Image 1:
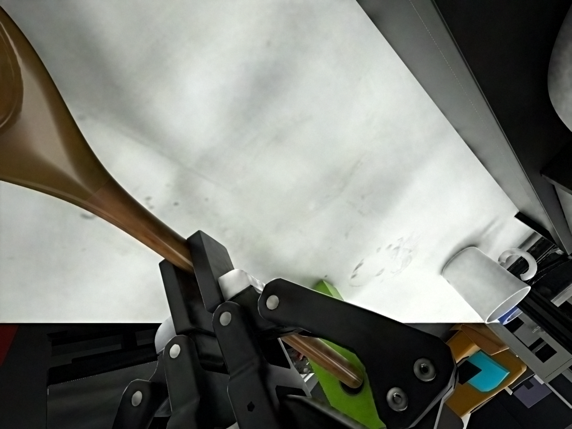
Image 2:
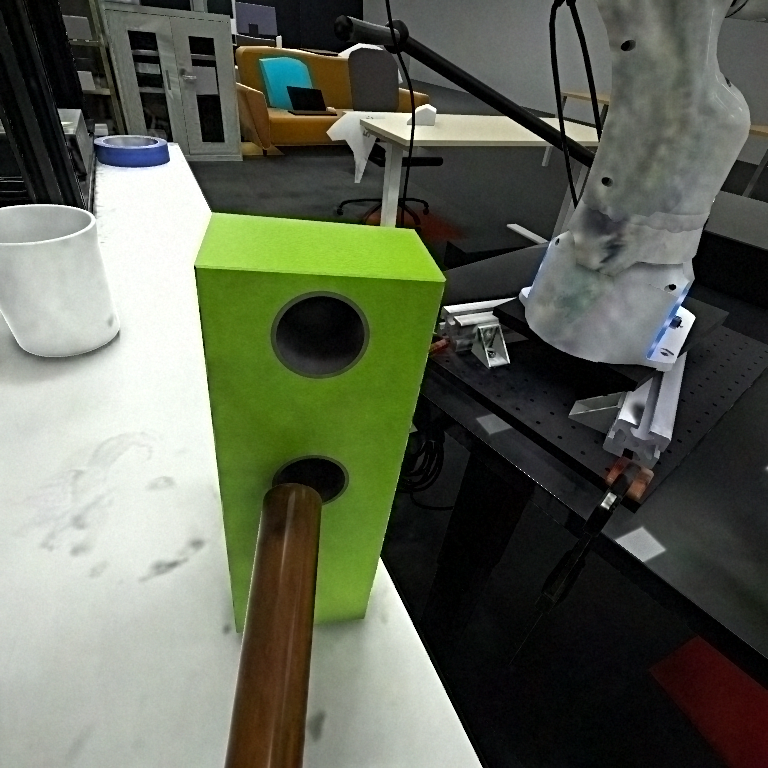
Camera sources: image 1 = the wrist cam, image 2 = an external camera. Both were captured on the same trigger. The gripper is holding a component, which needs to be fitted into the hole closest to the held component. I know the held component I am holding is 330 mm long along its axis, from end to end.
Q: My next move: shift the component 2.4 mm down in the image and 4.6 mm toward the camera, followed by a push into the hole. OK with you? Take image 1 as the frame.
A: No. That move goes the wrong way. Swing the component's rear end 12° down in the image, pivoting on its leading end. Move the component 2.4 mm down in the image and 4.6 mm away from the camera. Then guide it straight in.
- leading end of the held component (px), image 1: [354, 377]
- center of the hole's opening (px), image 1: [351, 380]
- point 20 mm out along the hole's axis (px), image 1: [341, 379]
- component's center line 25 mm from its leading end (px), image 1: [342, 369]
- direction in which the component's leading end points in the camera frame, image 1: [0.50, 0.58, 0.64]
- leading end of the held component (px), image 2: [293, 494]
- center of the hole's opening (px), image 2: [311, 482]
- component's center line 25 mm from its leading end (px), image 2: [283, 586]
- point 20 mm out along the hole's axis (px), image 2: [315, 543]
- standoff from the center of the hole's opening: 4.4 mm
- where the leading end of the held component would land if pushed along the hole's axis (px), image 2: [293, 481]
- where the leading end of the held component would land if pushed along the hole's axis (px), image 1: [356, 378]
